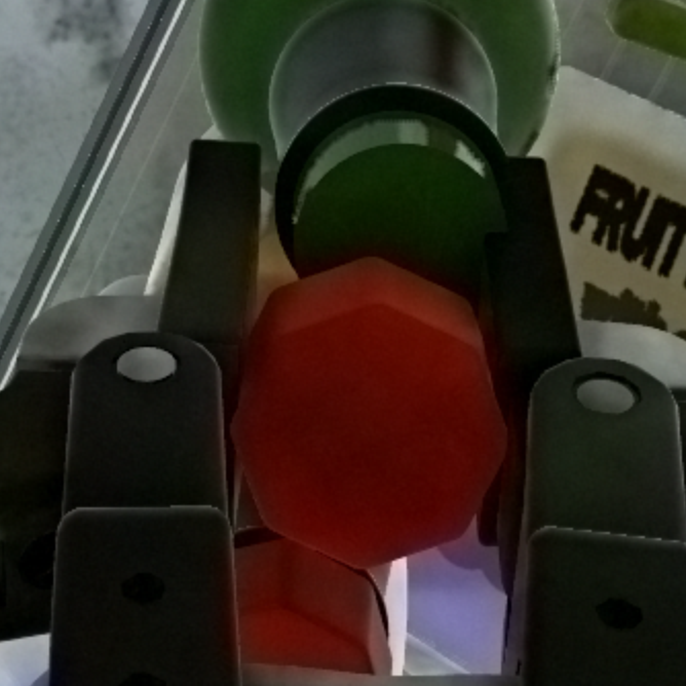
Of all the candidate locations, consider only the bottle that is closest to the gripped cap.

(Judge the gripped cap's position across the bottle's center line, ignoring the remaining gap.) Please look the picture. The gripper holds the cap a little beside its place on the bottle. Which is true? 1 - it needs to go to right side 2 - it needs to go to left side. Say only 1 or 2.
1
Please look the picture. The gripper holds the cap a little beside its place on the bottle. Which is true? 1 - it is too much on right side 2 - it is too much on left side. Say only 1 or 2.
2
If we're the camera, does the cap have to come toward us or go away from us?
toward us
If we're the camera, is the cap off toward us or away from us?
away from us
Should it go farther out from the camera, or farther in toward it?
Farther in toward the camera, 11 mm.
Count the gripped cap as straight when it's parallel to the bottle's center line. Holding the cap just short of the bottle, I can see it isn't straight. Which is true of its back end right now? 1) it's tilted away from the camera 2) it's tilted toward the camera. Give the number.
2
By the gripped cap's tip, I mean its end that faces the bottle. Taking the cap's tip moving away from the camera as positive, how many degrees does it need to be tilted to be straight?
-4.4°
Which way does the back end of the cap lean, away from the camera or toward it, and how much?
Toward the camera, 4.4 degrees.
